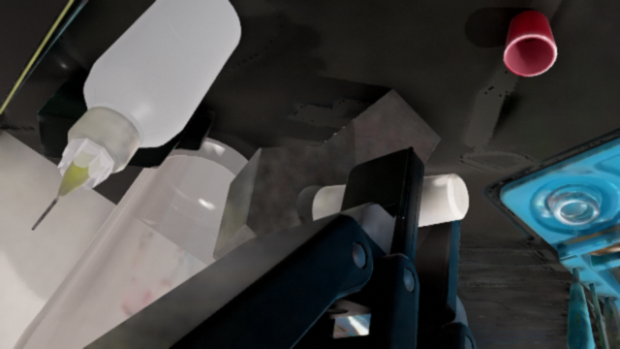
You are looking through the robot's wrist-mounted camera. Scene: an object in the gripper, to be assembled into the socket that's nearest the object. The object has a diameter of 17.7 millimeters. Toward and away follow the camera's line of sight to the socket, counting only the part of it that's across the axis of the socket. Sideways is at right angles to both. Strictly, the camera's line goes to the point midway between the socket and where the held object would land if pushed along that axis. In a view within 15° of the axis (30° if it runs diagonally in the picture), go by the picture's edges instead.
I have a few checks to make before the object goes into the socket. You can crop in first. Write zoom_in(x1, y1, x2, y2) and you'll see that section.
zoom_in(250, 0, 500, 250)
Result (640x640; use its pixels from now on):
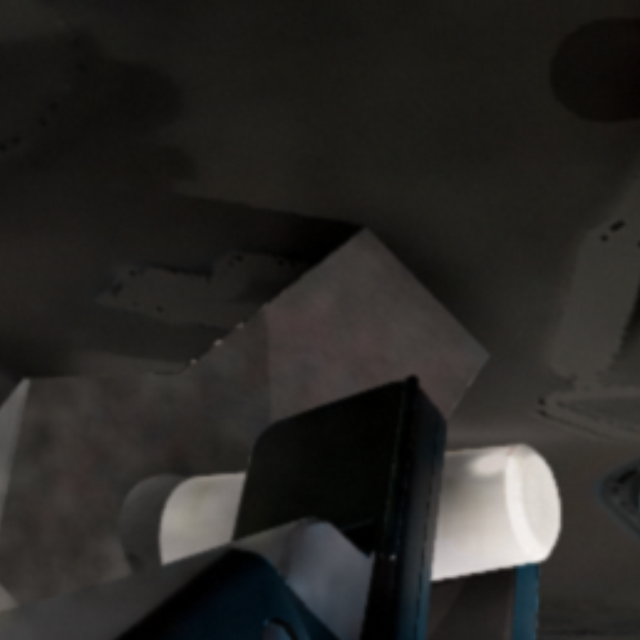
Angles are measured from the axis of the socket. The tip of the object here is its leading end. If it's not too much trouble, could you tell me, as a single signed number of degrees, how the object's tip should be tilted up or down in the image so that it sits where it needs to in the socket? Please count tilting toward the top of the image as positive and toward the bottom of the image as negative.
-25°
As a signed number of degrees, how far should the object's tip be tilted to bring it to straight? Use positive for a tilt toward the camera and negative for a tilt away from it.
-5°
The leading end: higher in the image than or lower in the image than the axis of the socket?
Lower
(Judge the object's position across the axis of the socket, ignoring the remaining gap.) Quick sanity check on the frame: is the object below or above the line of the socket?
Below
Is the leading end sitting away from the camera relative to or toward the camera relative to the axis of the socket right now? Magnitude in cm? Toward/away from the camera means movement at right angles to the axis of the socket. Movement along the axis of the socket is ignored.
Toward, 0.26 cm
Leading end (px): x=202, y=548
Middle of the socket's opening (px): x=190, y=546
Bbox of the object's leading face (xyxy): [157, 477, 244, 620]
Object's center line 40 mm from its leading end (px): x=500, y=507
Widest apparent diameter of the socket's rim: 164 px
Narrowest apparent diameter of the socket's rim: 120 px
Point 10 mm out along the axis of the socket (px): x=233, y=510
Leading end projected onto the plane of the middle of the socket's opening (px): x=185, y=563
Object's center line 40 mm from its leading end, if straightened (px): x=405, y=378
